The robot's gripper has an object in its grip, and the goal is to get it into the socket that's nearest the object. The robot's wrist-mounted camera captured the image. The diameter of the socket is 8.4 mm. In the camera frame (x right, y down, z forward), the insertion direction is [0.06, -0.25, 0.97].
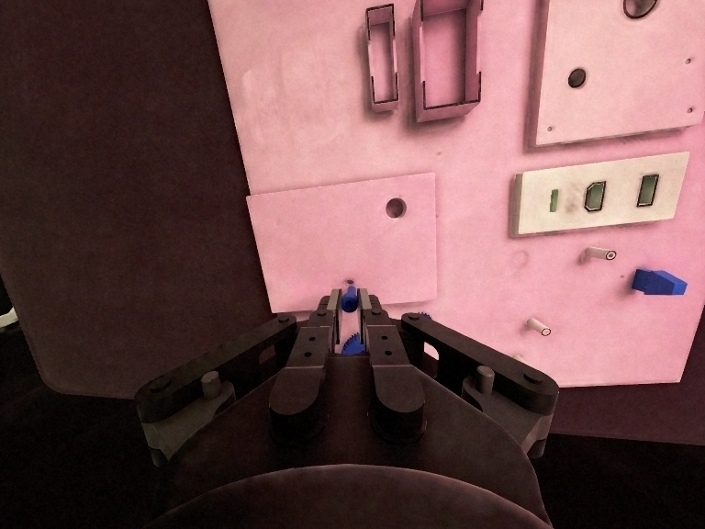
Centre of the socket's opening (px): (349,284)
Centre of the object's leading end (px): (351,290)
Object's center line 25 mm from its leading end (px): (349,304)
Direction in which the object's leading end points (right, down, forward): [0.06, -0.27, 0.96]
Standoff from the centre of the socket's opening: 12 mm
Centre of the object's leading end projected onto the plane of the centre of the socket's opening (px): (352,285)
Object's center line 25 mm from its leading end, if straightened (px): (349,303)
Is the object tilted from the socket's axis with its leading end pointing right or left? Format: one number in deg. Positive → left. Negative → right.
0
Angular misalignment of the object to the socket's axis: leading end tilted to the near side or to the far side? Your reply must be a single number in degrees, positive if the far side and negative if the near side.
-1
